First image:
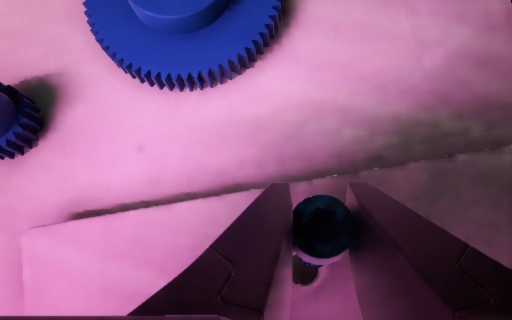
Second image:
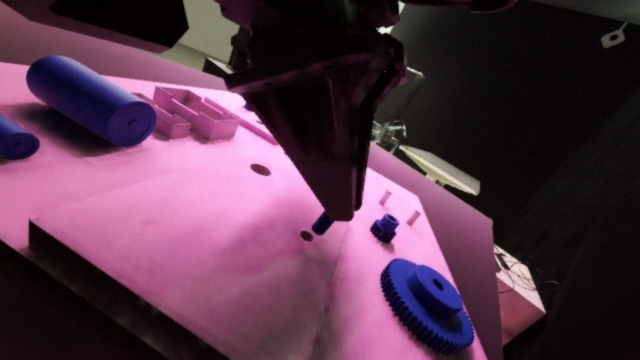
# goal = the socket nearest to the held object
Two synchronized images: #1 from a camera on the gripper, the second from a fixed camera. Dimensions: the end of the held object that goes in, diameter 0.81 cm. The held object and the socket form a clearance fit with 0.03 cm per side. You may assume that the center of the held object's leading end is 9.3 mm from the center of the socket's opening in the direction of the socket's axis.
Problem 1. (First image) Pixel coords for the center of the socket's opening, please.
(303, 267)
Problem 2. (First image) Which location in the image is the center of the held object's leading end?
(314, 251)
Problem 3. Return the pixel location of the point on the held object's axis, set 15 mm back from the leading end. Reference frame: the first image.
(317, 239)
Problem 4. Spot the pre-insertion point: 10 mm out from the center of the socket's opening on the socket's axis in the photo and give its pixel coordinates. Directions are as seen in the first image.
(304, 267)
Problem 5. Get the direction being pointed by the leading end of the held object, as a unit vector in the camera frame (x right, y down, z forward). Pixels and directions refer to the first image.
[0.05, 0.34, 0.94]
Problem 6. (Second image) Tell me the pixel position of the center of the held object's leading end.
(317, 230)
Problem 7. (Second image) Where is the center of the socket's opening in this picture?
(307, 236)
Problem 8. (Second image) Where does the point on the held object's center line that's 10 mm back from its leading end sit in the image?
(327, 218)
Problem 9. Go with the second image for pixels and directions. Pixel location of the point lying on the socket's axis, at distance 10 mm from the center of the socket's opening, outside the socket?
(314, 223)
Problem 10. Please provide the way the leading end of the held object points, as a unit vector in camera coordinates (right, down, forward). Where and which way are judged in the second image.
[-0.55, 0.73, 0.41]
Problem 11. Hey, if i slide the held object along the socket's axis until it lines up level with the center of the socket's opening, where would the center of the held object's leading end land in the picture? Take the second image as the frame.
(310, 241)
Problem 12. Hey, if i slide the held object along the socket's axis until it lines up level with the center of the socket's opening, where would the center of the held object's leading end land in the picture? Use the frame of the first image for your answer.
(312, 252)
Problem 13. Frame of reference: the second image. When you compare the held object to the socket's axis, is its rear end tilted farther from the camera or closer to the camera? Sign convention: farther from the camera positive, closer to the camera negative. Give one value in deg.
-2
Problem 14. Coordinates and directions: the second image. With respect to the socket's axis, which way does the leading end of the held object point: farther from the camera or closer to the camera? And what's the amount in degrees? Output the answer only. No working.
2° farther
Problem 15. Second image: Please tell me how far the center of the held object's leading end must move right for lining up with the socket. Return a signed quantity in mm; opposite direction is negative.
-3.4
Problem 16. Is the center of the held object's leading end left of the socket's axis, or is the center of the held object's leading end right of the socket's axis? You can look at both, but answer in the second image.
Right
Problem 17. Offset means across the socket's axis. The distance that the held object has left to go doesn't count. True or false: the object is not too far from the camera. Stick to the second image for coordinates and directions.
True
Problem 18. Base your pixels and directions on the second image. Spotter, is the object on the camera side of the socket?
Yes
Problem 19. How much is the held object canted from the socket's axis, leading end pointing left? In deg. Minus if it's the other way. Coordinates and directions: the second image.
7
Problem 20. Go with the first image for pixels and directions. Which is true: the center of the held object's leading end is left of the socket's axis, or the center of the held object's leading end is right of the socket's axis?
Right
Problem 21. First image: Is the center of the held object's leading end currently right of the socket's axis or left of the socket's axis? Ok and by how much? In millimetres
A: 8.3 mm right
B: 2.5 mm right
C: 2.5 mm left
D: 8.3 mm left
B
